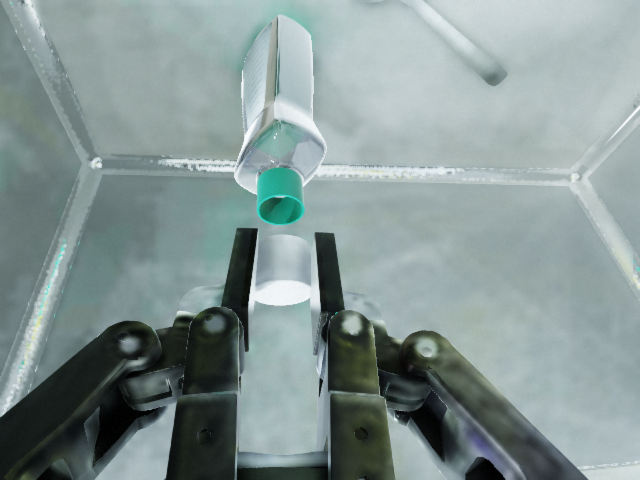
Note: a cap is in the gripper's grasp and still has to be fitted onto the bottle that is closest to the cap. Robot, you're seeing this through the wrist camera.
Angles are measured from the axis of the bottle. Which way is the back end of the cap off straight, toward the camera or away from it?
Away from the camera, by 4°.
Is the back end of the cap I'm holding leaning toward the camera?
No.
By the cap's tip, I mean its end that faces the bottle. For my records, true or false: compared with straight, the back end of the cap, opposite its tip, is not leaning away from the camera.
False
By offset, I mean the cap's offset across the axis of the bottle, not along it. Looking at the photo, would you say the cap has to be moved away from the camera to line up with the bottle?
Yes
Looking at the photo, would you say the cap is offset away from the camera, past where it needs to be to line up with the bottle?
No
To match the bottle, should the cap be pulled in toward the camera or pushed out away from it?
Pushed out
